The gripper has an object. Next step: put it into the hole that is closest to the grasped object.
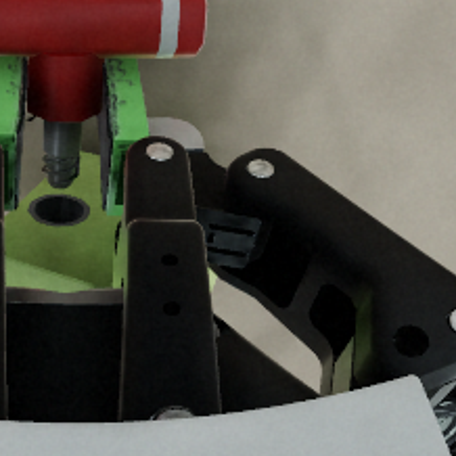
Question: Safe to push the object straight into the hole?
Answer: Not yet. Move the object 0.0018 m further from the camera. Then guide it straight in.

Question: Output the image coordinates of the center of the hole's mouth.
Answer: [59, 209]

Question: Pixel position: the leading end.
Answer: [60, 184]

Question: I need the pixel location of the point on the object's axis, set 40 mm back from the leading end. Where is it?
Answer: [66, 43]

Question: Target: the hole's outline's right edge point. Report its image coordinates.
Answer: [84, 210]

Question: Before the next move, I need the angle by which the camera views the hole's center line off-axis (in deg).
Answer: 56 deg

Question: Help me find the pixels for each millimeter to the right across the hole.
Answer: 3.7

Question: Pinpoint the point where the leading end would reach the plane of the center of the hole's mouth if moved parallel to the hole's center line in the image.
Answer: [58, 213]
